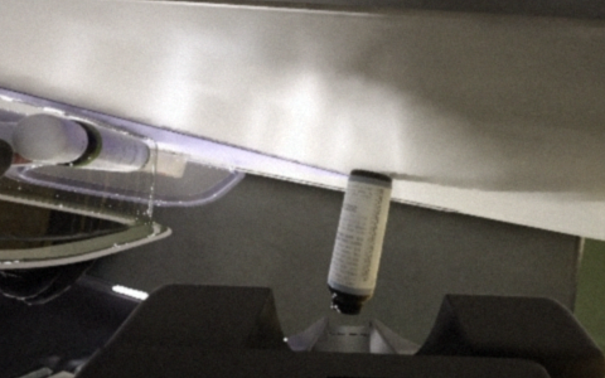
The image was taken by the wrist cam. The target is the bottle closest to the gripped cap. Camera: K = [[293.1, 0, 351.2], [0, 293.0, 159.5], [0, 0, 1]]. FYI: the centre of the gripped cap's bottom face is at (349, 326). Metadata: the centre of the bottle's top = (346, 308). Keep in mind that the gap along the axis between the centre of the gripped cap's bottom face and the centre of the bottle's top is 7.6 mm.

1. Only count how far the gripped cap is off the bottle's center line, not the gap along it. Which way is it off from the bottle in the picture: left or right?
Right
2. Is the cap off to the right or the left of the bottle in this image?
The right
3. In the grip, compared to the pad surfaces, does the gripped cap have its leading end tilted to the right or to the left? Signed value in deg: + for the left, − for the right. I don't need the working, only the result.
0
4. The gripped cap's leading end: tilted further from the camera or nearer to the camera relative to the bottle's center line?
Further
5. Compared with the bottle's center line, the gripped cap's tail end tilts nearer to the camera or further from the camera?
Nearer
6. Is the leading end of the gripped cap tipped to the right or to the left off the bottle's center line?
Left
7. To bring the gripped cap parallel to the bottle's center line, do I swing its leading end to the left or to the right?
Right
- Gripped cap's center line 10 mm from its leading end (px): (348, 350)
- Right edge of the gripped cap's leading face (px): (370, 327)
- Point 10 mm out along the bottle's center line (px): (342, 328)
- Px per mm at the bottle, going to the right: 2.0
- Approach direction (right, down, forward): [0.19, -0.97, 0.12]
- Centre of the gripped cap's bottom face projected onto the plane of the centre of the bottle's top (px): (352, 310)
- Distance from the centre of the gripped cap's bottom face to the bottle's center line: 4 mm
